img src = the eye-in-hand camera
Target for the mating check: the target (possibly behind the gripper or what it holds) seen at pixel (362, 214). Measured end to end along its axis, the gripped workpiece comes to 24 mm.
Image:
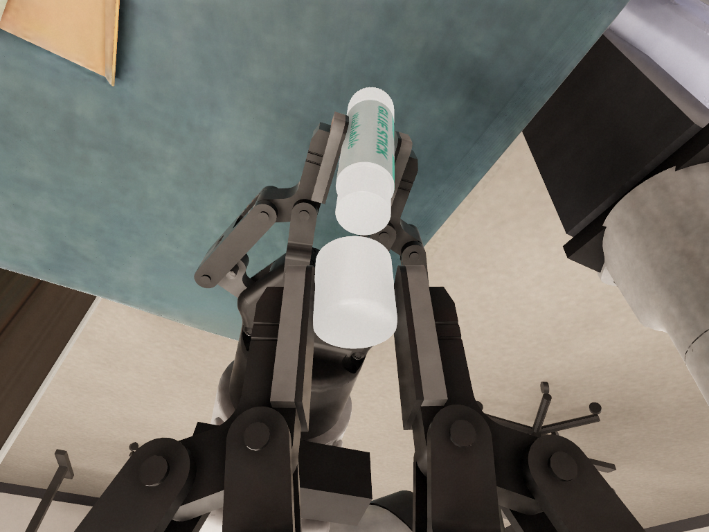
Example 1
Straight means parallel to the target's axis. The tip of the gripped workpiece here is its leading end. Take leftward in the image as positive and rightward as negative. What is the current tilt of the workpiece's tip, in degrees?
4.7°
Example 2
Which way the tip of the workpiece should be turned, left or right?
It should be turned to the right.
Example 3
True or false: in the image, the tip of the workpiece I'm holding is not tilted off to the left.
False
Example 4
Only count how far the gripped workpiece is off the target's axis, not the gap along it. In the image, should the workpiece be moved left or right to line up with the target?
Right
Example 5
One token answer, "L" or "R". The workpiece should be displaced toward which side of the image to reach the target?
R
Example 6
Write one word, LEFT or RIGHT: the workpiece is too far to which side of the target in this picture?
LEFT
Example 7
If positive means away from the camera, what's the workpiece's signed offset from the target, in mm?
-3.7 mm
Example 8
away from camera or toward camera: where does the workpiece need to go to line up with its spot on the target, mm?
away from camera, 3.7 mm
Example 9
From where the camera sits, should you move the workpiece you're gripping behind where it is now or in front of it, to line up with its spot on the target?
Behind
